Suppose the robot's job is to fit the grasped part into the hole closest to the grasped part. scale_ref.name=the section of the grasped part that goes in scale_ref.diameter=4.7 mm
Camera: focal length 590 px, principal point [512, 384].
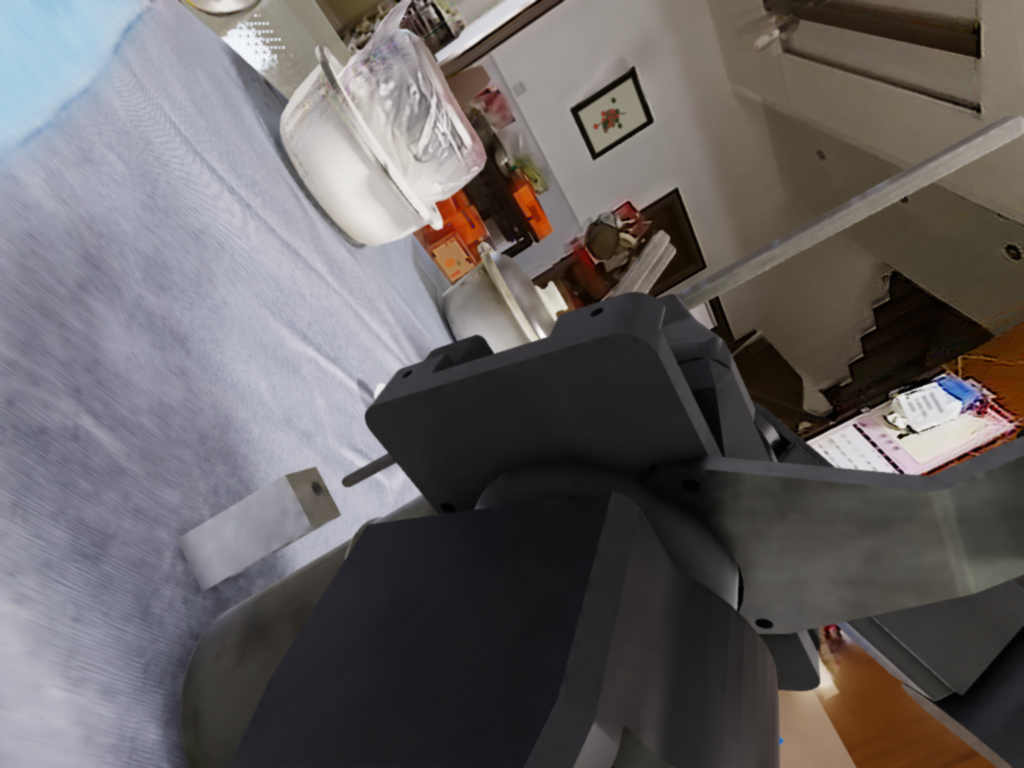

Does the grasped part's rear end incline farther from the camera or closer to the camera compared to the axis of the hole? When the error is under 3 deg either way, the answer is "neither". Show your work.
Leading end at [344, 483]
50 mm back along its center line: [456, 423]
If it were straight, that would be at [455, 419]
The difference has a component of 0.7 px closer to the camera
At about 0.75 px/mm, that's 0.7 / 0.75 = 0.9 mm
Its rear end leans asin(0.9 / 50) = 1° that way, so its leading end points farther from the camera
Final answer: neither
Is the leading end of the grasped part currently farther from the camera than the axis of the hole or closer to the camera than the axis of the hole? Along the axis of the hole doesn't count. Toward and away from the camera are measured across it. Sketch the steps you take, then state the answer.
Leading end at [344, 483], hole at [317, 488]
Gap along the axis ≈ 7.3 mm
Pushed straight in, it lands at [328, 492]
Its miss has a component of 7.9 px farther from the camera
Scale that way ≈ 1.4 px/mm
Offset = 7.9 / 1.4 = 5.6 mm
Final answer: farther
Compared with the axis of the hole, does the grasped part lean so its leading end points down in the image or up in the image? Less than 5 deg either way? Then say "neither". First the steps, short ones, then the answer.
Leading end at [344, 483]
50 mm back along its center line: [456, 423]
If it were straight, that would be at [455, 419]
The difference has a component of 4.4 px down in the image
At about 2.75 px/mm, that's 4.4 / 2.75 = 1.6 mm
Its rear end leans asin(1.6 / 50) = 2° that way, so its leading end points up in the image
Final answer: neither
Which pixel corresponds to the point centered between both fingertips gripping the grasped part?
[661, 310]
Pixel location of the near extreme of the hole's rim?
[313, 491]
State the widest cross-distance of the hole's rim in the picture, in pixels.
17 px
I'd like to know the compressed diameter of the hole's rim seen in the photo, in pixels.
9 px
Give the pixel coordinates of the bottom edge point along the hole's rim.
[322, 496]
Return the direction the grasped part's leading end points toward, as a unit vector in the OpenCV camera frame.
[-0.87, 0.47, 0.18]
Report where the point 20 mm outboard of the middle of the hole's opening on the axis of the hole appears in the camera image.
[361, 463]
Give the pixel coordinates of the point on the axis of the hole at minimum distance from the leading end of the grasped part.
[333, 479]
